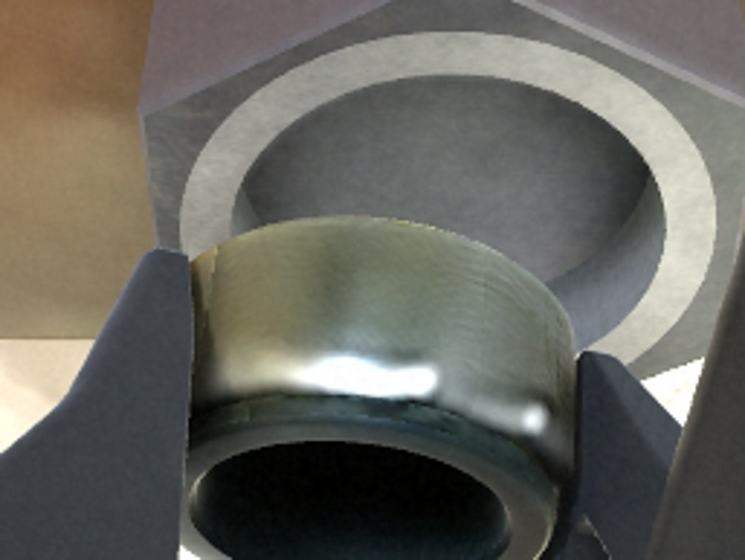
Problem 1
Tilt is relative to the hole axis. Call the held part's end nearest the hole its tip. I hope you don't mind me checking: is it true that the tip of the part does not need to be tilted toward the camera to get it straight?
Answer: Yes

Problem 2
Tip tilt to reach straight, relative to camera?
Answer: 10° away from the camera.

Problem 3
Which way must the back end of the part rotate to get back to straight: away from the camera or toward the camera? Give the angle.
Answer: Toward the camera, 10°

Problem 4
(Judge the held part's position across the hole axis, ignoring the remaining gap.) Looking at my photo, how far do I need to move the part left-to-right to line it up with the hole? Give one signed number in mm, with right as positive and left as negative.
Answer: +6.9 mm

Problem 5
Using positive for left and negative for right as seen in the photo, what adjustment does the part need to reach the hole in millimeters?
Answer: -6.9 mm

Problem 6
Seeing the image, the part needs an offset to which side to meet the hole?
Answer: The right

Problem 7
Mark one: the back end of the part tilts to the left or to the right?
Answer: left

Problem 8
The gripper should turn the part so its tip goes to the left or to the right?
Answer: So the tip goes to the left.

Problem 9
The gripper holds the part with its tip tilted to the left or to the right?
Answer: The tip is tilted to the right.

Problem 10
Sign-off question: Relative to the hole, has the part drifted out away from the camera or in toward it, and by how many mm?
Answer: Out away from the camera, 3.5 mm
